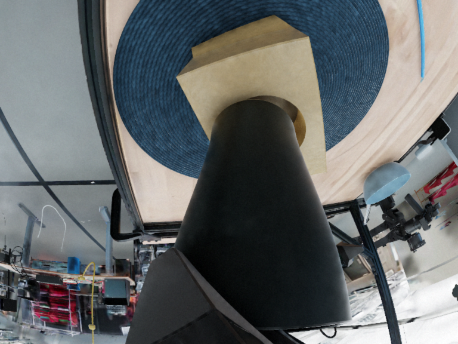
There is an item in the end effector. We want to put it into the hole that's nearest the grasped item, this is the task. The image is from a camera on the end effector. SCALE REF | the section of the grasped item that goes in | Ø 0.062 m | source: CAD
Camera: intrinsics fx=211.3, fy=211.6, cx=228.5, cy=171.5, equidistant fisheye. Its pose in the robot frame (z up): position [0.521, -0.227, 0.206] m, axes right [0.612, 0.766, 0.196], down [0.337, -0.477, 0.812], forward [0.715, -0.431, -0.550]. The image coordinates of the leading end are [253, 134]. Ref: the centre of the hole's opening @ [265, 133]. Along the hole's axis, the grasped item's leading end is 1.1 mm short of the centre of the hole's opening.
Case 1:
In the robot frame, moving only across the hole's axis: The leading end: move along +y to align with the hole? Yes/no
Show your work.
Move right ≈ 9.0 mm, along [0.48, 0.84, 0.24]
Move to the far side ≈ 0.3 mm, along [0.82, -0.53, 0.22]
y: 9.0 × 0.84 + 0.3 × -0.53 = 7.4 mm
=> Yes
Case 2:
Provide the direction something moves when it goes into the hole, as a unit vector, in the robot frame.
[0.31, 0.09, -0.95]
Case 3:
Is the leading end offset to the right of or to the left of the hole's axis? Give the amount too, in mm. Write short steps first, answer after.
Leading end at [253, 134], hole at [265, 133]
Gap along the axis ≈ 1.1 mm
Pushed straight in, it lands at [253, 133]
Its miss has a component of 11.9 px left
Scale that way ≈ 1.32 px/mm
Offset = 11.9 / 1.32 = 9.0 mm
=> 9.0 mm left
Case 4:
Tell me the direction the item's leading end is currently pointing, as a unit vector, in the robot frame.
[0.30, 0.09, -0.95]
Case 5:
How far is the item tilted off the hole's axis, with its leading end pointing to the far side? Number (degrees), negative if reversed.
0
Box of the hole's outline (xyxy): [223, 95, 305, 163]
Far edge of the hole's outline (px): [266, 163]
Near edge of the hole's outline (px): [263, 95]
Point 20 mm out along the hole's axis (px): [266, 150]
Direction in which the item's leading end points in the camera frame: [0.07, -0.71, 0.70]
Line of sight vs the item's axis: 35°
